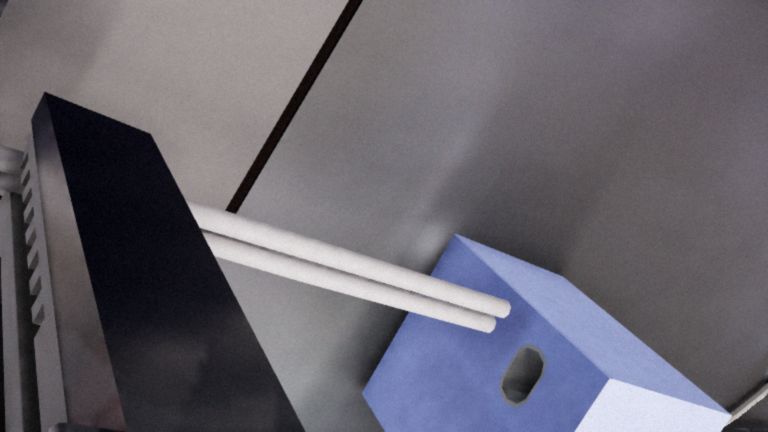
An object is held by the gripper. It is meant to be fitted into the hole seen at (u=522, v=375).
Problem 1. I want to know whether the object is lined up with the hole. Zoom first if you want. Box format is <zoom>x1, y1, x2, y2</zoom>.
<zoom>320, 132, 620, 432</zoom>
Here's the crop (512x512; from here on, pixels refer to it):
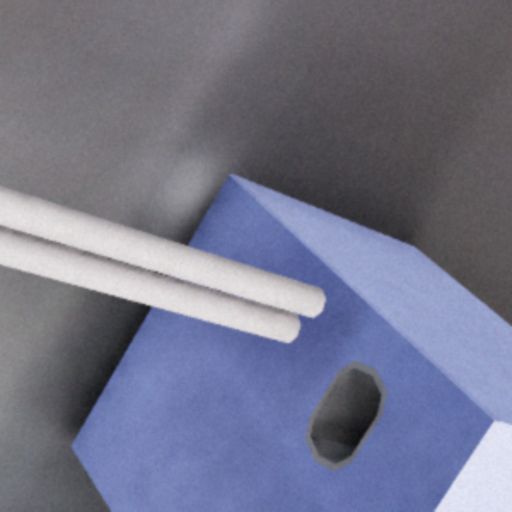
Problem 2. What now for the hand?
Tilt the object's tail end 3 deg farther from the camera, pivoting on its leading end. Move the object 8.1 mm down in the image and 1.8 mm closer to the camera. Then push it straight in.
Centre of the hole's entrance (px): (345, 415)
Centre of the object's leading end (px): (305, 316)
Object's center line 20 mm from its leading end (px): (151, 270)
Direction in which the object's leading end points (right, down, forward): [0.77, 0.28, 0.58]
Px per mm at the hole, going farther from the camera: 7.5
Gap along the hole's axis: 7.0 mm
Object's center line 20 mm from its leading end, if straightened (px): (146, 263)
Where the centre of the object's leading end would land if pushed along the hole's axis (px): (354, 332)
